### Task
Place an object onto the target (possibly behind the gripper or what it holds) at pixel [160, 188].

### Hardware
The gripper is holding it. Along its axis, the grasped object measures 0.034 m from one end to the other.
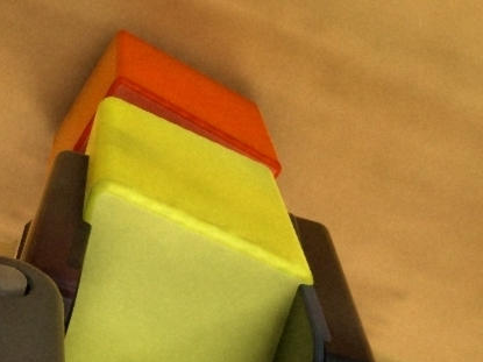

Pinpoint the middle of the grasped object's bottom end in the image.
(162, 215)

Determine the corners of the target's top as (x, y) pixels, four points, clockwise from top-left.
(120, 74), (287, 168), (198, 295), (37, 208)

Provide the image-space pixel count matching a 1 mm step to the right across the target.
5.8

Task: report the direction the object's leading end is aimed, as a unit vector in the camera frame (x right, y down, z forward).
[0.07, -0.27, 0.96]

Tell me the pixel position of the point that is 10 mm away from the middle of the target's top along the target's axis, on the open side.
(162, 214)

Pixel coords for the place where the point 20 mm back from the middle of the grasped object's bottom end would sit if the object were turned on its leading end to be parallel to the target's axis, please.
(168, 281)

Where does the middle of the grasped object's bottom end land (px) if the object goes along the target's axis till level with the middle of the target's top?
(158, 169)

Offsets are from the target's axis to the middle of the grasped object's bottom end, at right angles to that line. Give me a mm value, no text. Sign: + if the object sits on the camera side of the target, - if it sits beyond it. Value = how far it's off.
3.7

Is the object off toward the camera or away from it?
toward

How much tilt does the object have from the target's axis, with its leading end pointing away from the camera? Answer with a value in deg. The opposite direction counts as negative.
1
